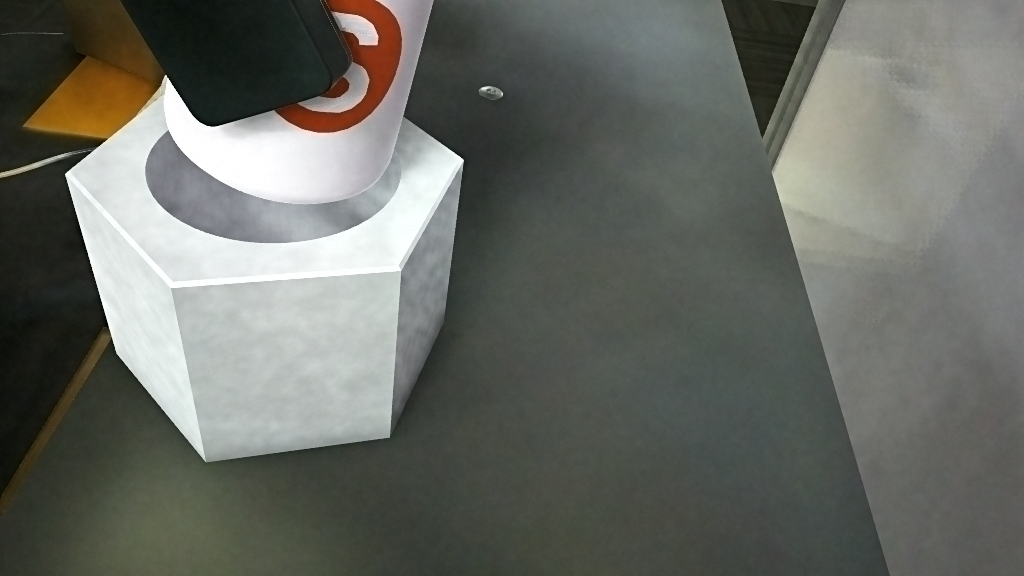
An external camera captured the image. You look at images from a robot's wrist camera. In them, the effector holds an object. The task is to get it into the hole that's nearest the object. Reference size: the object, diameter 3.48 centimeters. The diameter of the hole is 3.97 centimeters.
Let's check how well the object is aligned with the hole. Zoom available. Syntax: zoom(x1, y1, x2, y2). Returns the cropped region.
zoom(20, 0, 500, 480)
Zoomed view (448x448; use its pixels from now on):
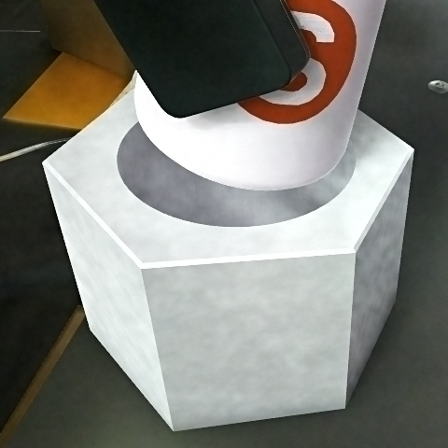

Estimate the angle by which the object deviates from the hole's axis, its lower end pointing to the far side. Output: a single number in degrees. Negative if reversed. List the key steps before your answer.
If it were straight, the object would be seen about 57° from end-on
It's seen about 53° from end-on
Its top leans 57 - 53 = 4° to the near side, so its lower end points to the far side
So: 4

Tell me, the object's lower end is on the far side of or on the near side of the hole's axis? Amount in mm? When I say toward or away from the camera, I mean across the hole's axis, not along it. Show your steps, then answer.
Lower end at (243, 129), hole at (240, 152)
Gap along the axis ≈ 4.4 mm
Pushed straight in, it lands at (244, 150)
Its miss has a component of 2.1 px to the far side
Scale that way ≈ 3.33 px/mm
Offset = 2.1 / 3.33 = 0.6 mm
So: 0.6 mm to the far side

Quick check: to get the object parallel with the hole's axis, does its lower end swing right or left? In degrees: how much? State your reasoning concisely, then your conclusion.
Lower end at (243, 129)
10 mm back along its center line: (254, 80)
If it were straight, that would be at (239, 76)
The difference has a component of 14.0 px right
At about 6.39 px/mm, that's 14.0 / 6.39 = 2.2 mm
Its top leans asin(2.2 / 10) = 13° that way, so its lower end points left
So: 13° right

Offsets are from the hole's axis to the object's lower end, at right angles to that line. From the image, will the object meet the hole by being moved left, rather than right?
Yes
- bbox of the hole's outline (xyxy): [116, 92, 355, 226]
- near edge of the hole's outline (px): (245, 226)
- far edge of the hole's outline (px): (237, 92)
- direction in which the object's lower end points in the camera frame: [-0.37, 0.66, 0.65]
